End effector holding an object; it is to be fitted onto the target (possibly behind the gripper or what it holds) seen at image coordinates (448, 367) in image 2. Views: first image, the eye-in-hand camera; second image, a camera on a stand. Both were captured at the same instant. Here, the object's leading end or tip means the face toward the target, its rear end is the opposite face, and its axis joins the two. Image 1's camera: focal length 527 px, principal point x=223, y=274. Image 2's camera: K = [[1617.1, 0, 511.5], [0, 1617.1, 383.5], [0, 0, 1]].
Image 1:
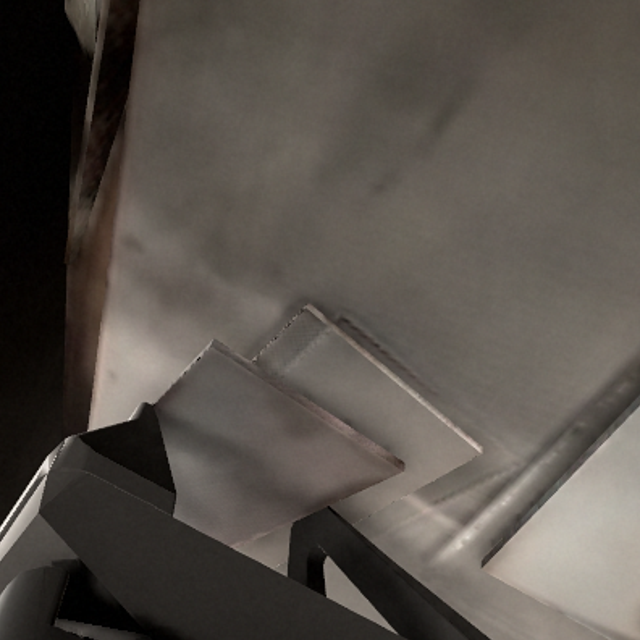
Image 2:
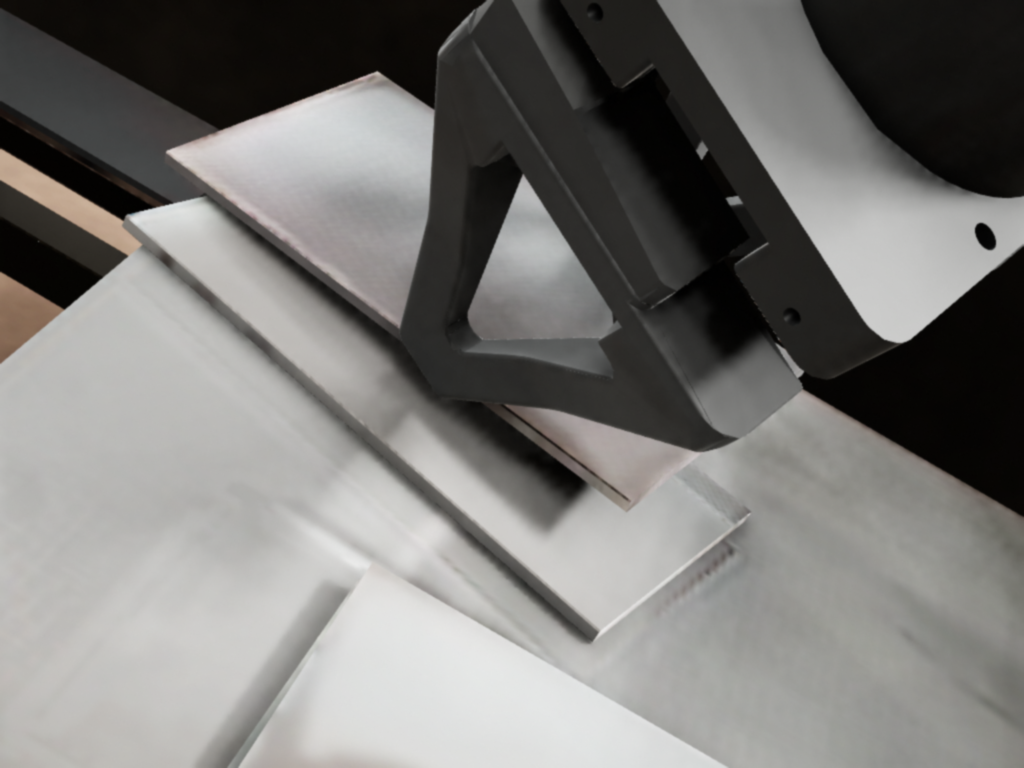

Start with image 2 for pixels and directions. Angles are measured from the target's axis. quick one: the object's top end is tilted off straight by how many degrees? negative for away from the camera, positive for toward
+9°
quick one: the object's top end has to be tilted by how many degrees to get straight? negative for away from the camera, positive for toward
-9°
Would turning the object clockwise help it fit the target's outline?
No.
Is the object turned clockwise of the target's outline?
Yes.
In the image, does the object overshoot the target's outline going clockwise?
Yes.
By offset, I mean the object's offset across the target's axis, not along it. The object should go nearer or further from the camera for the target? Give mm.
Nearer, 18.8 mm.
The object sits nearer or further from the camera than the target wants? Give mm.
Further, 18.8 mm.
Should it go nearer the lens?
Yes
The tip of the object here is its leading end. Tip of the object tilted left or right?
Right
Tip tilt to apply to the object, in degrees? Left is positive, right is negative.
+9°
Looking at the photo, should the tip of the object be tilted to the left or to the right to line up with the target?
To the left.
